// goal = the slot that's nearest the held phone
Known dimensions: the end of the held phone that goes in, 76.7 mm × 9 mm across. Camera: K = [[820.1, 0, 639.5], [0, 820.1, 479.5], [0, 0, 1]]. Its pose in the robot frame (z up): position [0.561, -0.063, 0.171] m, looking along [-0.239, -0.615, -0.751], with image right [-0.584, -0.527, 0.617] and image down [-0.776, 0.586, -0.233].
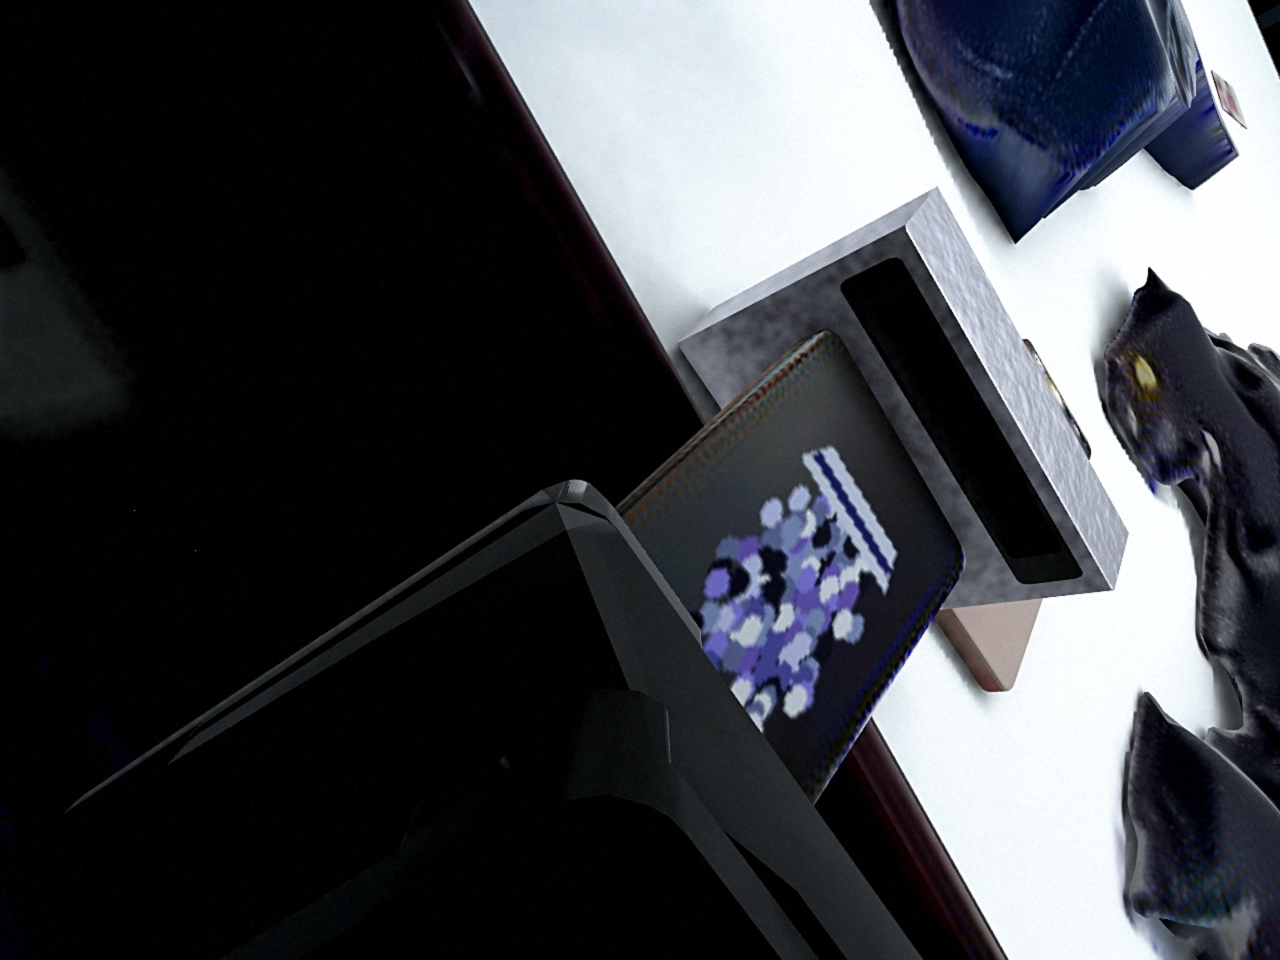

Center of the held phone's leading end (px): (892,448)
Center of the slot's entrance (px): (964,434)
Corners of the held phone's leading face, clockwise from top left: (811,337), (837,326), (969,554), (941,557)
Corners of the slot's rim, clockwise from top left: (860,312), (911,289), (1064,551), (1010,559)
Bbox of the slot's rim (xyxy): [860, 289, 1064, 559]
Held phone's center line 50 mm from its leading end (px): (795,563)
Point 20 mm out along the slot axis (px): (941,480)
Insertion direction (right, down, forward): [0.53, -0.59, 0.62]
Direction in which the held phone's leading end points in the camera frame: [0.62, -0.56, 0.56]
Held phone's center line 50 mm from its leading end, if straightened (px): (818,571)
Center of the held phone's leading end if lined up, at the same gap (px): (957,450)
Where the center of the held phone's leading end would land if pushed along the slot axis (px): (900,433)

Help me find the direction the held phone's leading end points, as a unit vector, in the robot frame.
[-0.06, -0.99, 0.09]

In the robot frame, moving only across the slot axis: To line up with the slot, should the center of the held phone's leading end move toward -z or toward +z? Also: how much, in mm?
+z, 16 mm

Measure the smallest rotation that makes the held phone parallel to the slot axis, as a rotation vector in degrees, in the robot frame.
[5, 0, 3]

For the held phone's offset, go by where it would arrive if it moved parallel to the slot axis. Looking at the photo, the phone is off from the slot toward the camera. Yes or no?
No

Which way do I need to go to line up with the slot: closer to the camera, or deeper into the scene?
Closer to the camera.

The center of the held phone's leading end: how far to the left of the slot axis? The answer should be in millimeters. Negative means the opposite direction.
14

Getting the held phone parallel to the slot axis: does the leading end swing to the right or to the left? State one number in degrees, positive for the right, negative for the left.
-6

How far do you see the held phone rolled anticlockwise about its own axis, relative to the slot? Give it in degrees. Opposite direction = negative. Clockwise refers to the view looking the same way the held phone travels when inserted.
1

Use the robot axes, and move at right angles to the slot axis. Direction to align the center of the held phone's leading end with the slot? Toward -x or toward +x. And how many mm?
-x, 6 mm

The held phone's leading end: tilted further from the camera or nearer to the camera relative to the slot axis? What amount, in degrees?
Nearer, 2°

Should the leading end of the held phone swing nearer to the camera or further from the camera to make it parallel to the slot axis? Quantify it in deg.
Further, 2°
